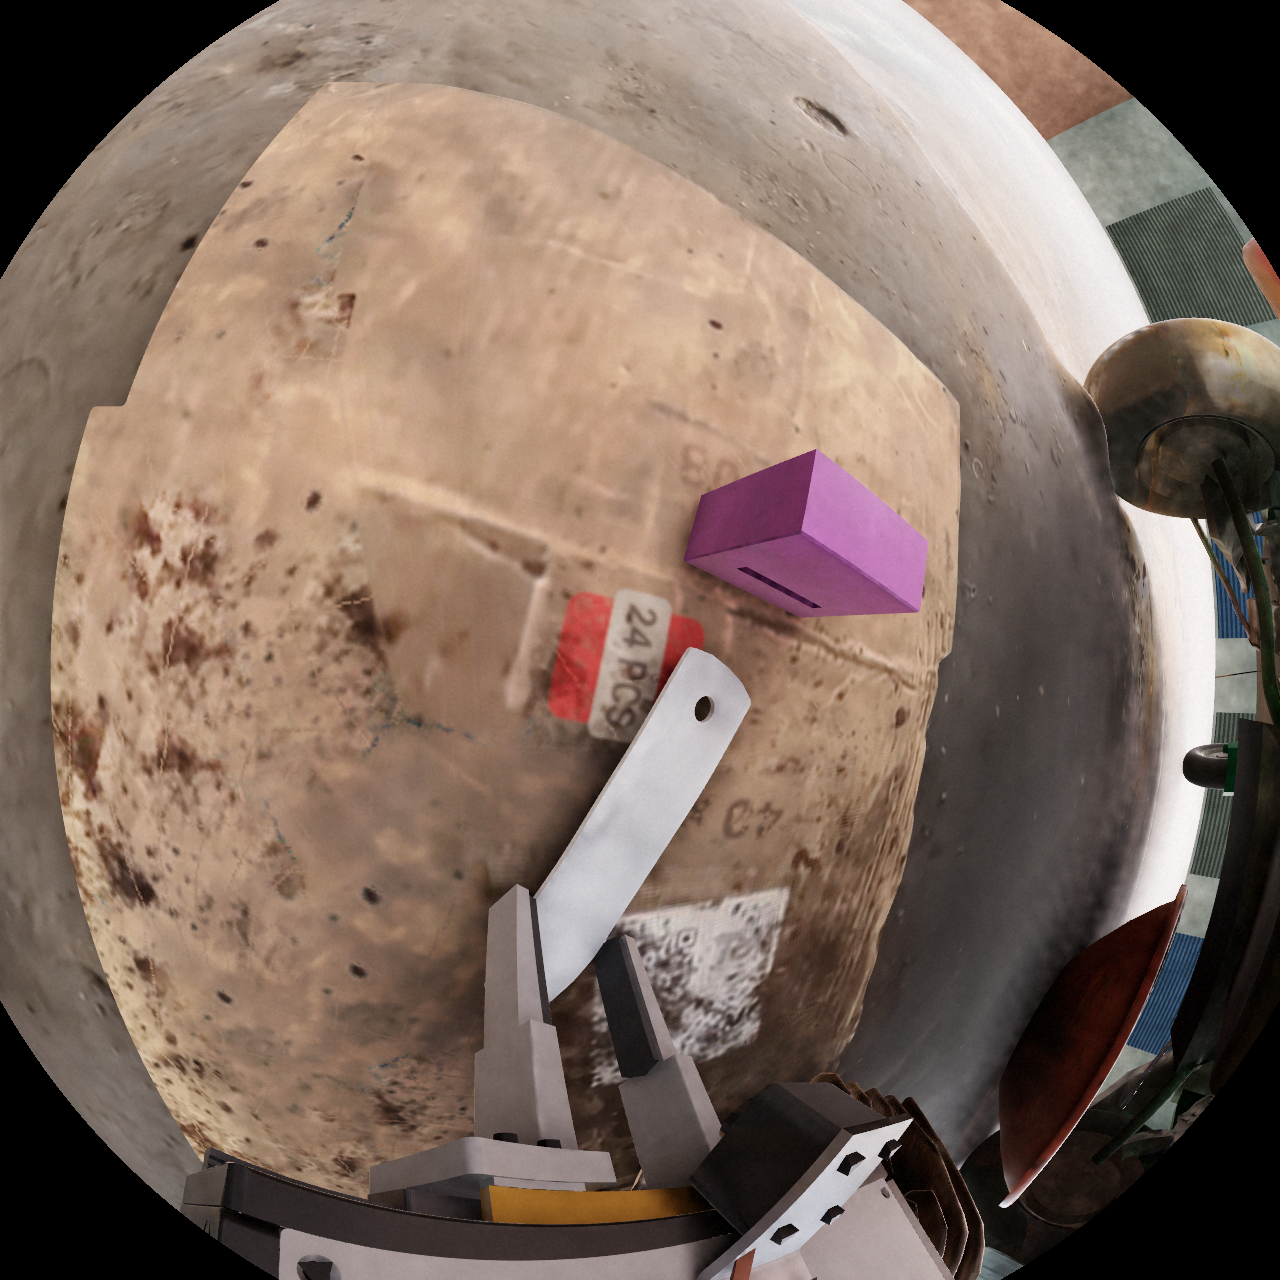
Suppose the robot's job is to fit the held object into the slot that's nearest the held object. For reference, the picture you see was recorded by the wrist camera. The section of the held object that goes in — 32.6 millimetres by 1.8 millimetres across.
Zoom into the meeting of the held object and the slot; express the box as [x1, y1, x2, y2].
[400, 530, 980, 1110]
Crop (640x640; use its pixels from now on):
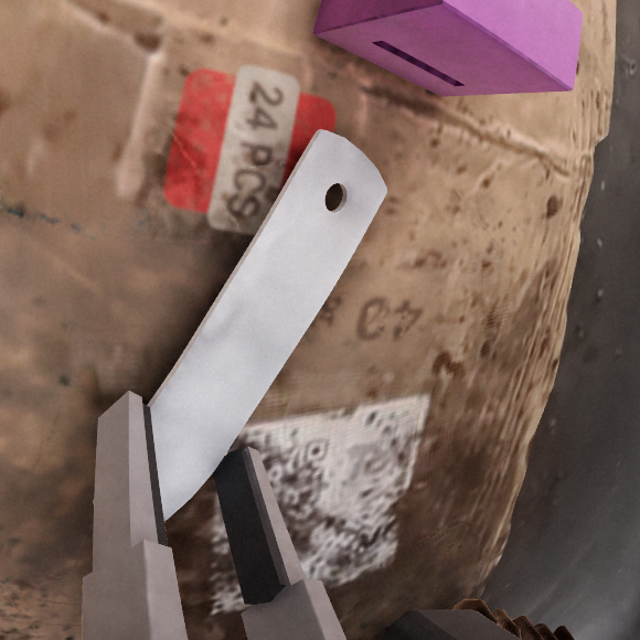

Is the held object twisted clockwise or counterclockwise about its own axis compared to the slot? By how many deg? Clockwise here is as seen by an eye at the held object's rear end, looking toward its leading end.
Clockwise, 8 degrees

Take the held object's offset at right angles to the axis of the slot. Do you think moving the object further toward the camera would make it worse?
Yes

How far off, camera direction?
4 mm too close to the camera.

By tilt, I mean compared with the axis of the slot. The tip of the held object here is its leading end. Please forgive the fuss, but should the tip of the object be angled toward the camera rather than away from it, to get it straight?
Yes

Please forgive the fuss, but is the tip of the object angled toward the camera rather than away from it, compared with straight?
No

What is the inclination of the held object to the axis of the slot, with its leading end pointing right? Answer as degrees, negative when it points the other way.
14

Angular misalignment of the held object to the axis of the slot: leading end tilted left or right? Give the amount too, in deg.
Right, 14 degrees

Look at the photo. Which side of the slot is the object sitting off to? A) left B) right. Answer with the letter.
A

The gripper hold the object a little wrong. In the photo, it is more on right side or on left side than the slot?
Left side

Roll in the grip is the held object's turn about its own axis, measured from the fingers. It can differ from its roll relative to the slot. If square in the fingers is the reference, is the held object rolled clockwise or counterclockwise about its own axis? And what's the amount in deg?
Clockwise, 7 degrees

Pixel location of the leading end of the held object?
(361, 152)

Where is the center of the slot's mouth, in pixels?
(421, 64)

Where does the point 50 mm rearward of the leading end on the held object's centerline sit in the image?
(268, 308)

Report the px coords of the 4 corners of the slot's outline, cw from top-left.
(371, 42), (382, 40), (465, 85), (454, 86)

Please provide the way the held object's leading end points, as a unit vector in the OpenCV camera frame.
[0.52, -0.81, 0.26]

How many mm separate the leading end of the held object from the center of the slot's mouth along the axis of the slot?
31 mm

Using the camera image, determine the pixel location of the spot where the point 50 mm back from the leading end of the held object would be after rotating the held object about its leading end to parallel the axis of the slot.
(312, 324)

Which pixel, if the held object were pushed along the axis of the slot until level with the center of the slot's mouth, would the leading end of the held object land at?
(387, 51)

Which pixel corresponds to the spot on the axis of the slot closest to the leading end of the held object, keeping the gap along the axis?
(397, 164)
